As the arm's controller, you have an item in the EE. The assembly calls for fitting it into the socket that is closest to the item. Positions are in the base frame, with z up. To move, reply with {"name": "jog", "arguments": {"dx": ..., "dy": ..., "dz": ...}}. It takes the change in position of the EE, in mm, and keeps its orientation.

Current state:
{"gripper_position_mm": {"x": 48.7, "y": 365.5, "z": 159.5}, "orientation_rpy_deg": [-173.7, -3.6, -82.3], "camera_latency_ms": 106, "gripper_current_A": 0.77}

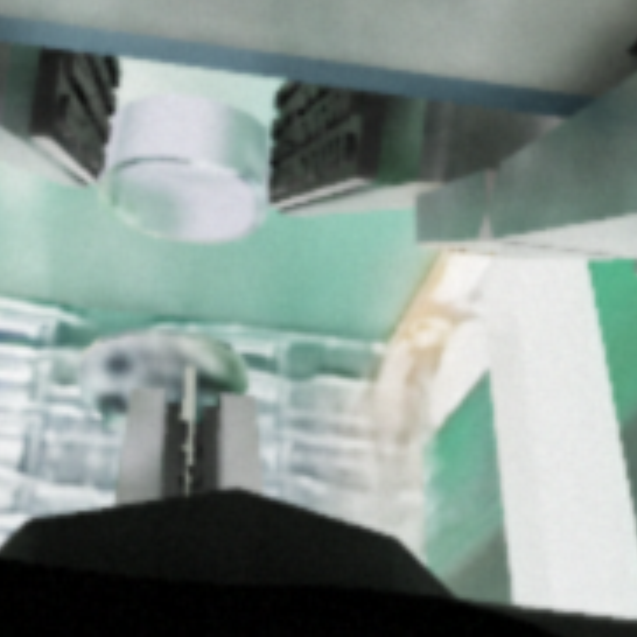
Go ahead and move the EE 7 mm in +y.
{"name": "jog", "arguments": {"dx": 0.0, "dy": 7.0, "dz": 0.0}}

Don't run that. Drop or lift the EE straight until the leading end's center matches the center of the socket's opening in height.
{"name": "jog", "arguments": {"dx": 0.0, "dy": 0.0, "dz": -28.8}}
